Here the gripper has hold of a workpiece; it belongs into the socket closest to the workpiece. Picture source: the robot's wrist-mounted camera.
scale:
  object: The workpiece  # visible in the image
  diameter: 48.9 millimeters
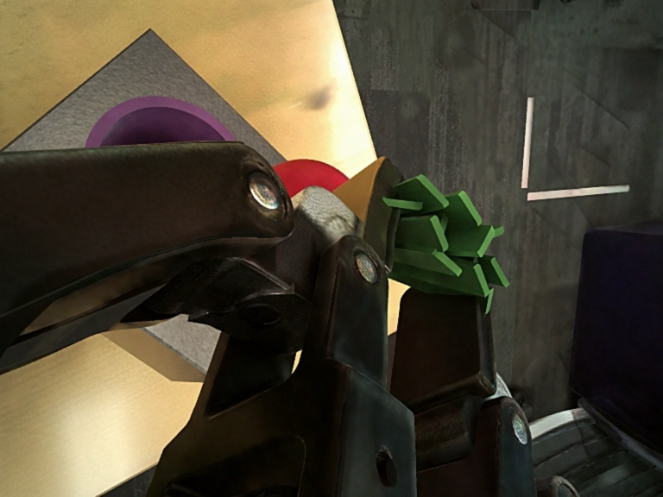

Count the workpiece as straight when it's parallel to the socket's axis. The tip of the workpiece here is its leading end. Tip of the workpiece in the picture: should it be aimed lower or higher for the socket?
lower
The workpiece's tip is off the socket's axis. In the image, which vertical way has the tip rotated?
Up
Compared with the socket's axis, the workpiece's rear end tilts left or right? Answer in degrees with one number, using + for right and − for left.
-6
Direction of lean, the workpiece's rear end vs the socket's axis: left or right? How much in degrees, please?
left, 6°
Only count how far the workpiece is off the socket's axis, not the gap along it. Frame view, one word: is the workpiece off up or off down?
down
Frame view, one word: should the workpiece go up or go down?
up
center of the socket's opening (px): (176, 175)
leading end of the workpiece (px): (306, 234)
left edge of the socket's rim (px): (97, 156)
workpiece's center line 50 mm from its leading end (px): (396, 236)
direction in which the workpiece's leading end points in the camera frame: [-0.47, -0.04, 0.88]
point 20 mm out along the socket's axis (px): (197, 154)
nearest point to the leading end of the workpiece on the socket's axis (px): (205, 146)
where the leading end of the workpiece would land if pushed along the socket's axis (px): (267, 250)
